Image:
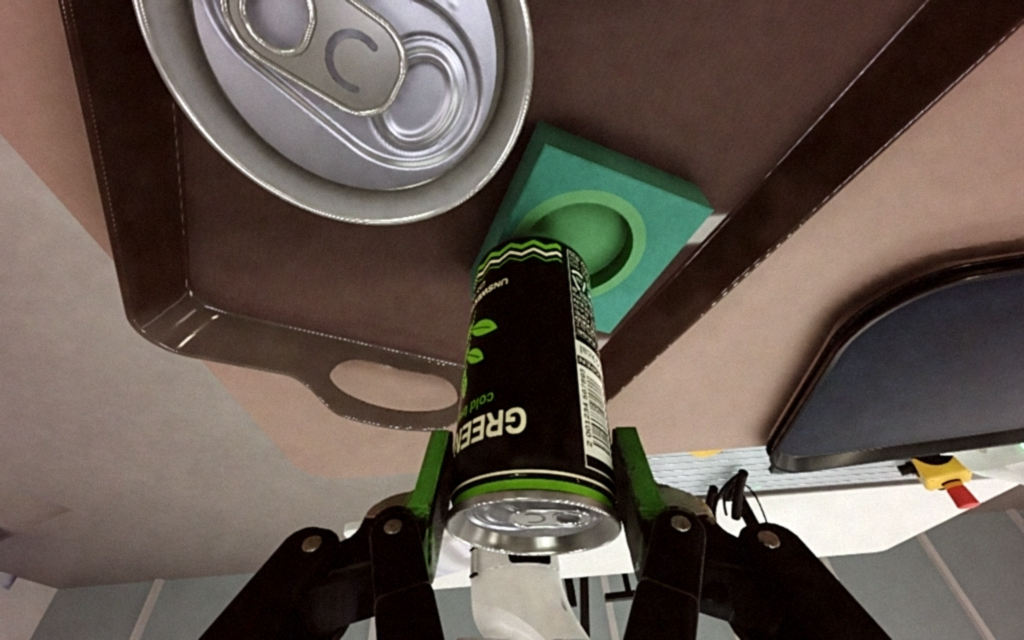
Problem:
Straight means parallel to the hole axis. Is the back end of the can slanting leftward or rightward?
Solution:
It slants leftward.
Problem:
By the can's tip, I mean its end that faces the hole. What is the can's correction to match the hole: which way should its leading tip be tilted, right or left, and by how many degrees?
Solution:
Left, 6 degrees
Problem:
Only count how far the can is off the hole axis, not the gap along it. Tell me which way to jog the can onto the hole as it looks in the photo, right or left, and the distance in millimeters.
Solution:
Right, 22.6 millimeters
